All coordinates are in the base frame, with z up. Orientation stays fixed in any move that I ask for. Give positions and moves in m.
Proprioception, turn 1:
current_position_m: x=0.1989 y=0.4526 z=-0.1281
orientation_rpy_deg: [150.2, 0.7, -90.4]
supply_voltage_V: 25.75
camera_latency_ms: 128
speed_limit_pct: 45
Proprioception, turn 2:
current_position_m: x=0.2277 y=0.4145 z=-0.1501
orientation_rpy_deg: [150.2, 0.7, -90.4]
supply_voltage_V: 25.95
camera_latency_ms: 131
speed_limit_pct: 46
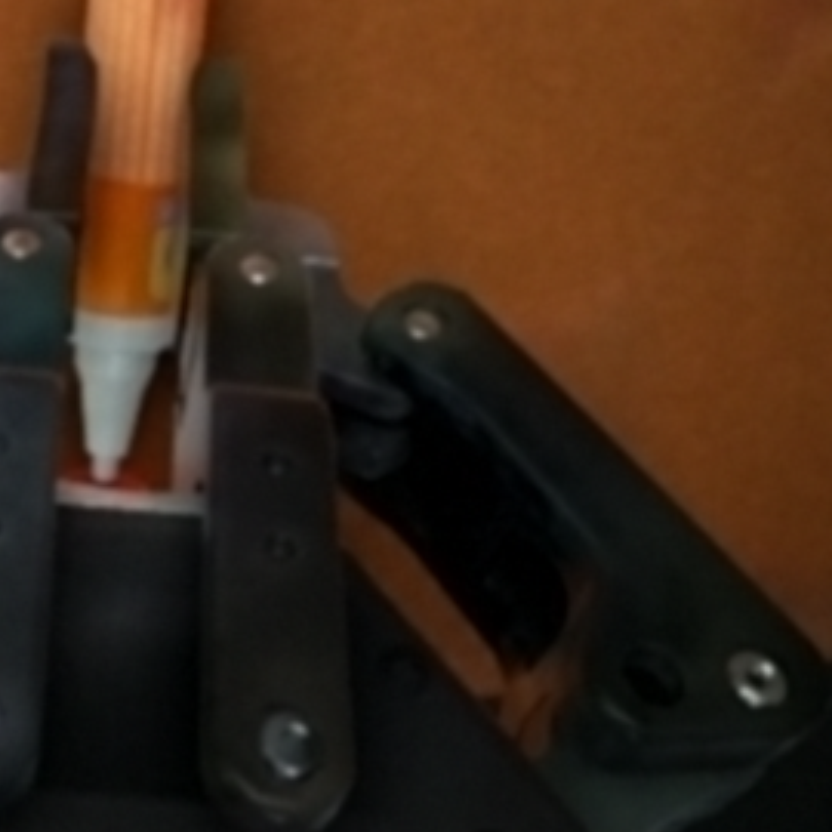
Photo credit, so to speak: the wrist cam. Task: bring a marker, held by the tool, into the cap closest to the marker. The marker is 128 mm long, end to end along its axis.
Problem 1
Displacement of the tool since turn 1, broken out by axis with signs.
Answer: x=0.0288 y=-0.0381 z=-0.0220
